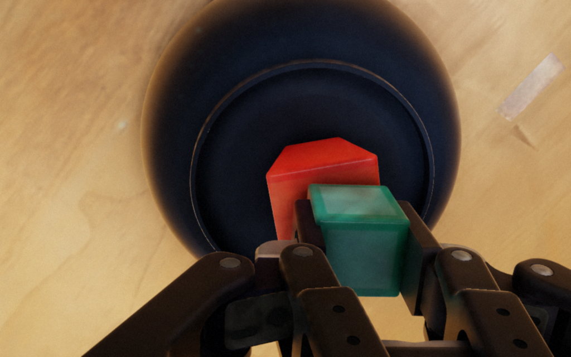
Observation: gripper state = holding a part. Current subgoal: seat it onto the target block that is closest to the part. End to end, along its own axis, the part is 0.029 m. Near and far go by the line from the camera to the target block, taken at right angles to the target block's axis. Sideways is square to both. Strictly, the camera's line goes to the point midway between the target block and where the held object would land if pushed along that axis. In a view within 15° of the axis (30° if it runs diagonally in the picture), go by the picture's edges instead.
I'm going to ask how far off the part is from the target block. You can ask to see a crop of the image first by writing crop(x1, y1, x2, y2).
crop(230, 57, 530, 357)
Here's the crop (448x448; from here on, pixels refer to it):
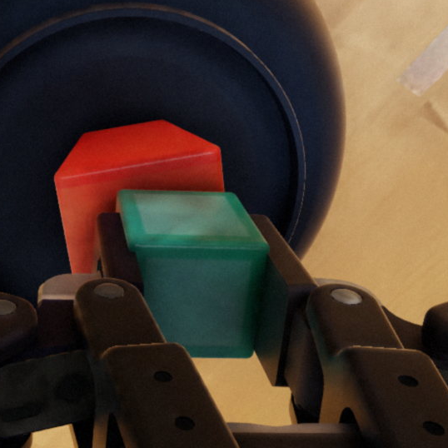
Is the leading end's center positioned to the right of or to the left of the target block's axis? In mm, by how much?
5 mm right
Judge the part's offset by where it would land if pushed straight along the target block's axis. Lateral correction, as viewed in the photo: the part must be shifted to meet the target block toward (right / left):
Left
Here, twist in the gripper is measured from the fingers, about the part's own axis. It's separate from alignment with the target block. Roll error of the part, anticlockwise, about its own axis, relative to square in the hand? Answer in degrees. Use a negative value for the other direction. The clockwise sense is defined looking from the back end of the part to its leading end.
1
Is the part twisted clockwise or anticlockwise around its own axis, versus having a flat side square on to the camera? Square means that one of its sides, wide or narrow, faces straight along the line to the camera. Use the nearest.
clockwise
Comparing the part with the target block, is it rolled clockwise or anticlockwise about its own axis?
clockwise
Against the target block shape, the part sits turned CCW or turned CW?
CW
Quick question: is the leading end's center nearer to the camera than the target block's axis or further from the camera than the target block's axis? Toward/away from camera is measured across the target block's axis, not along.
further
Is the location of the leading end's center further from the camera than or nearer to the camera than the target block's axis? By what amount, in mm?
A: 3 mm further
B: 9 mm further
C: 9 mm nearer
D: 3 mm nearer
A
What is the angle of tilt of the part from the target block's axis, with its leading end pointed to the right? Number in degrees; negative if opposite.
1
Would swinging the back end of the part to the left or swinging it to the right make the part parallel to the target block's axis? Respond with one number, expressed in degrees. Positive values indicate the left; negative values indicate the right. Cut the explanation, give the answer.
-1
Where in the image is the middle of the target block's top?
(147, 234)
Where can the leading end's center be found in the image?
(171, 241)
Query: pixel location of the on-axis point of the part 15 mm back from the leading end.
(182, 270)
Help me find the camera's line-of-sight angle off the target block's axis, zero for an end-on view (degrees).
26
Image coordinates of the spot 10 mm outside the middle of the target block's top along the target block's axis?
(153, 252)
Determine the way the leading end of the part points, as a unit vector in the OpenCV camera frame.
[-0.05, -0.35, 0.93]
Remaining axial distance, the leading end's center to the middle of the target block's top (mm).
2 mm
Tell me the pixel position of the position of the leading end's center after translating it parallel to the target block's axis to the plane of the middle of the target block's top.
(169, 238)
